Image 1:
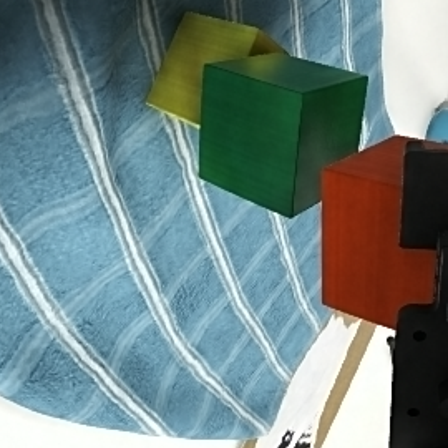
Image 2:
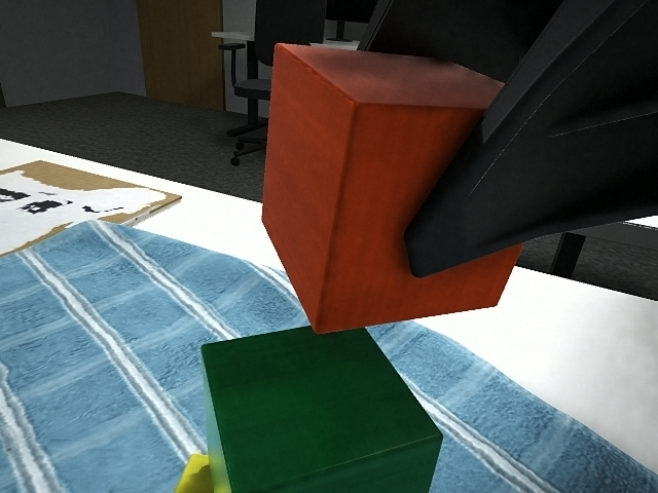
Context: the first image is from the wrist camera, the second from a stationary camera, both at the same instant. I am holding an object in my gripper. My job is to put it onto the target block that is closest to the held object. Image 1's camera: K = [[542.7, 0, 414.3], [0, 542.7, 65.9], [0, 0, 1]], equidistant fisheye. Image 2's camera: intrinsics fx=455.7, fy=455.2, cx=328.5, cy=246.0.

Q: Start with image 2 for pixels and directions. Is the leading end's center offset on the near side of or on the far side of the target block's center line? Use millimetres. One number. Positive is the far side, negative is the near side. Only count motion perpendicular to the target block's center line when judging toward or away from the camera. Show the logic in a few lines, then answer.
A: Image 2: leading end at (369, 261), target block at (311, 384)
Image 1: leading end at (359, 215), target block at (332, 143)
Let g be the gap along the axis, d the offset away from image 2's camera, and s the offset to the right in image 2
s ≈ 12.2 mm
In image 2 it looks 33.7 mm out along the axis: 0.71 g + 0.7 d - 0.05 s = 33.7
In image 1 it looks 21.6 mm across the axis (down is positive): 1.0 d - 0.07 s = 21.6
Solving: g = 26.2 mm, d = 22.5 mm
Answer: 22.5

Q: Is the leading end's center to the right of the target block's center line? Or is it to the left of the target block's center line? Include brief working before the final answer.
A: Leading end at (369, 261), target block at (311, 384)
Gap along the axis ≈ 26.0 mm
Pushed straight on, it lands at (360, 335)
Its miss has a component of 43.3 px right
Scale that way ≈ 3.55 px/mm
Offset = 43.3 / 3.55 = 12.2 mm
Answer: right

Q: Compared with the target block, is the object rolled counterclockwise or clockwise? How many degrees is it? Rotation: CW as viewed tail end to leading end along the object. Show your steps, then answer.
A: Across its leading end, its midline runs from (283, 269) to (444, 254)
Matched to the target block, that would run from (283, 269) to (444, 254)
So it's rolled about 0°
Answer: 0°

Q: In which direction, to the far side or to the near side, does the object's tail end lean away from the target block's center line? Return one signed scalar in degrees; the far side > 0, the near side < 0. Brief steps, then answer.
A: Leading end at (369, 261)
50 mm back along its center line: (413, 74)
If it were straight, that would be at (394, 69)
The difference has a component of 2.1 px to the near side
At about 0.57 px/mm, that's 2.1 / 0.57 = 3.7 mm
Its tail end leans asin(3.7 / 50) = 4° that way, so its leading end points to the far side
Answer: -4

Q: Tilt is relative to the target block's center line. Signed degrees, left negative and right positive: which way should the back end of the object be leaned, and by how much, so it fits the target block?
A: -5°

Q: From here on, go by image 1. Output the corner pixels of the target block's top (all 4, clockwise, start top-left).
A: (302, 93), (369, 75), (355, 182), (291, 221)

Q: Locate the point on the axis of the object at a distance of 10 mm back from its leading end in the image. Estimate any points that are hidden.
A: (384, 222)

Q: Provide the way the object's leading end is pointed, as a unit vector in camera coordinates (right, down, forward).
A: [-0.90, -0.11, 0.42]

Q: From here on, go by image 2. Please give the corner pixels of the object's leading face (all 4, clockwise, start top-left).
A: (260, 221), (404, 213), (498, 308), (314, 336)

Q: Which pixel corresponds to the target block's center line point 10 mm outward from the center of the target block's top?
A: (313, 355)

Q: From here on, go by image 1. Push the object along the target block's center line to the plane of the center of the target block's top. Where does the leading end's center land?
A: (299, 193)
